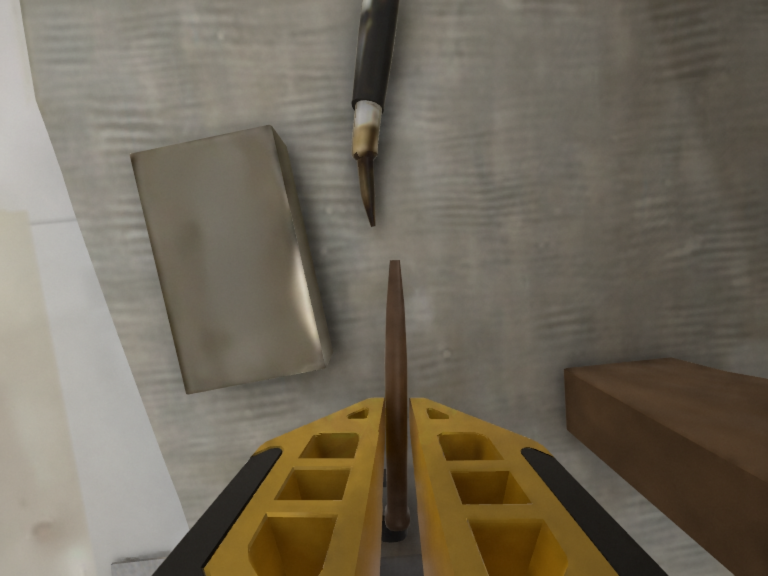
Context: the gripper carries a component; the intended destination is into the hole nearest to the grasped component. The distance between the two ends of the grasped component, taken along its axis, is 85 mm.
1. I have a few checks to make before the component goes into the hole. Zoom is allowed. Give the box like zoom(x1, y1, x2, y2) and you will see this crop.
zoom(330, 410, 480, 560)
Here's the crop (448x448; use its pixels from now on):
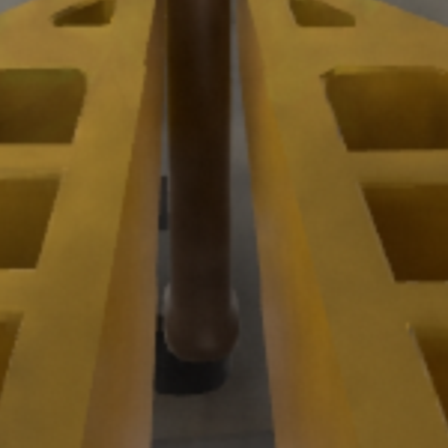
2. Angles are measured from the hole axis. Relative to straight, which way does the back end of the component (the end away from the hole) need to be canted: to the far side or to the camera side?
Far side
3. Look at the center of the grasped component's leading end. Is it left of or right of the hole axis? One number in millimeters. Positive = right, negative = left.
1.8
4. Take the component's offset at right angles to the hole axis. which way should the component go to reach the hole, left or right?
left
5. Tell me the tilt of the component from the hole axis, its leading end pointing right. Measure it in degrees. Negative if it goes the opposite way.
-1
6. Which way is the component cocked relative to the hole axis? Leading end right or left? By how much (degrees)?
Left, 1°
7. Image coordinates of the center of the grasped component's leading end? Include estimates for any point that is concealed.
(201,331)
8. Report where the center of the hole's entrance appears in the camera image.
(185,350)
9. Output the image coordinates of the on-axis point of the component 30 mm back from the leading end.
(198,87)
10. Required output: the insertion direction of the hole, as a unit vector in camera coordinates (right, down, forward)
[0.03, 1.00, 0.08]
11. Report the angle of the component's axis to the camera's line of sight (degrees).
41°
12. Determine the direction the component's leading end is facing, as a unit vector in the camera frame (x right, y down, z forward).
[0.02, 0.98, 0.18]
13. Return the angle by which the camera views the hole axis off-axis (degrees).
46°
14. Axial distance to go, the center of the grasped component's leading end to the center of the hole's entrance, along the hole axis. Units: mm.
1.9 mm
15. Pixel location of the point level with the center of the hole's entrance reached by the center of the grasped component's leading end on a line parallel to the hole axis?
(201,348)
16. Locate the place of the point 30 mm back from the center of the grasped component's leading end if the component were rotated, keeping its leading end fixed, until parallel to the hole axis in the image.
(193,68)
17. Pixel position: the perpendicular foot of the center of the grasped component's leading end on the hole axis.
(184,334)
